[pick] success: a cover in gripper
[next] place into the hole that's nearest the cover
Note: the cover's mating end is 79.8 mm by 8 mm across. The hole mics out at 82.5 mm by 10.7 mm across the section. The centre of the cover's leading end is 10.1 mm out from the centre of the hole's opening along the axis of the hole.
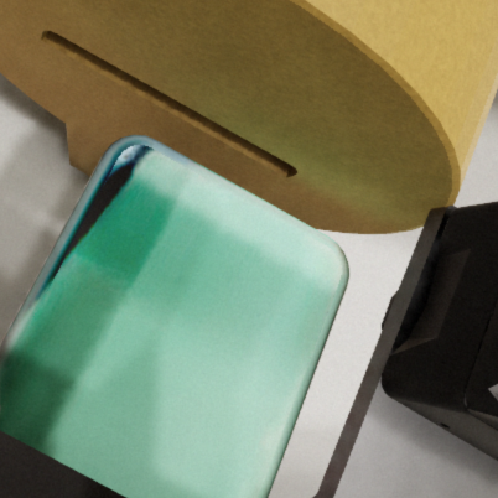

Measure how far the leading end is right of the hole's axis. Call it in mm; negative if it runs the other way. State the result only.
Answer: 28.3
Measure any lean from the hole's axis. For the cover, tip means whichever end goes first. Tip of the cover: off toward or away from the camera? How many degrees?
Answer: Away, 4.2°
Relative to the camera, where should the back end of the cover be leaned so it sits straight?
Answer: Away from the camera
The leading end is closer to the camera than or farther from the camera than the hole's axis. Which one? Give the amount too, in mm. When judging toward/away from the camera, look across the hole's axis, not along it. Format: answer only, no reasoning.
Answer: Farther, 10.3 mm
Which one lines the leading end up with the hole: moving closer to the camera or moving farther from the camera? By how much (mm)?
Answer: Closer, 10.3 mm
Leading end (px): [240, 188]
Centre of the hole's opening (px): [170, 105]
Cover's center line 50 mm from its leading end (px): [168, 347]
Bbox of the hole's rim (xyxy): [41, 31, 297, 177]
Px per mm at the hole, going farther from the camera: 1.3
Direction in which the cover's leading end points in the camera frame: [0.44, -0.84, 0.33]
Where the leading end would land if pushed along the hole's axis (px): [254, 159]
